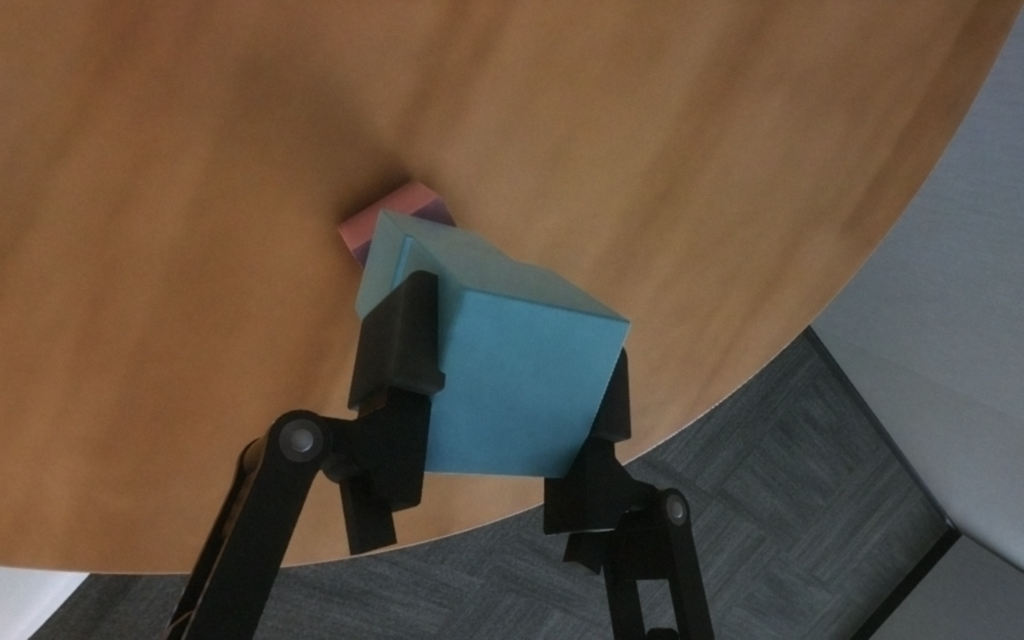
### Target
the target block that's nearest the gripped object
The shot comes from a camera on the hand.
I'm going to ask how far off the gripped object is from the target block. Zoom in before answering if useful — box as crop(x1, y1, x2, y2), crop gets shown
crop(250, 120, 580, 450)
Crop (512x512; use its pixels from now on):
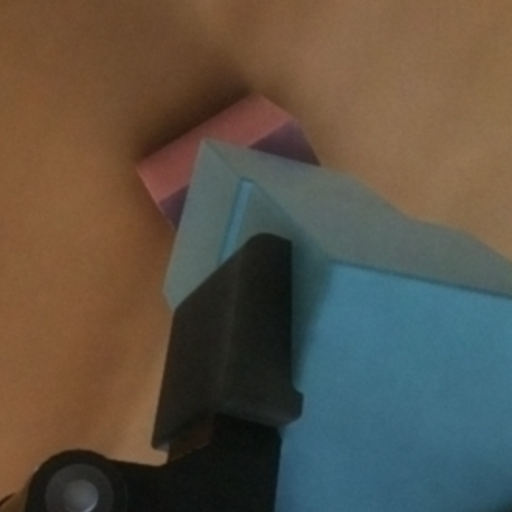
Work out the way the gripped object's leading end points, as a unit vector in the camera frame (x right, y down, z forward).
[-0.38, -0.36, 0.85]
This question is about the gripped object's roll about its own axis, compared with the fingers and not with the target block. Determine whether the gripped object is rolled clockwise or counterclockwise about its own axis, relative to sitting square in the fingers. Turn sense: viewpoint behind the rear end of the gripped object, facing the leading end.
Counterclockwise
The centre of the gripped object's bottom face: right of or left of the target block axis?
Left
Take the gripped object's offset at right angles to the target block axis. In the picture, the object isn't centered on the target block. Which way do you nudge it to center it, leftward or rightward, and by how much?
Rightward, 5.2 mm
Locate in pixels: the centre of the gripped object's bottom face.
(331, 316)
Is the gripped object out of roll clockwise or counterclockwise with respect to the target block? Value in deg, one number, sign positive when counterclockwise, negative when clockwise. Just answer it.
0
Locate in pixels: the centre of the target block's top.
(305, 286)
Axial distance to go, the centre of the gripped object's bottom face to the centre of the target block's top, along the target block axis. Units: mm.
29.5 mm
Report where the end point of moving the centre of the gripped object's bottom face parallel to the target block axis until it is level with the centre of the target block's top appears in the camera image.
(271, 245)
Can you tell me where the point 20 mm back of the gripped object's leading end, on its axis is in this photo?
(388, 383)
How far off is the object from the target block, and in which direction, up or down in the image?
7.9 mm up
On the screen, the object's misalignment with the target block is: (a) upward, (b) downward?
(a) upward
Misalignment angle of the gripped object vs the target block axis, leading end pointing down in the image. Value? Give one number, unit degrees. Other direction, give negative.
1
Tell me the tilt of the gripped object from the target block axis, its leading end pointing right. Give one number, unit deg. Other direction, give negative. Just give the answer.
1
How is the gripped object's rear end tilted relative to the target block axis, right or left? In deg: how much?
1° left
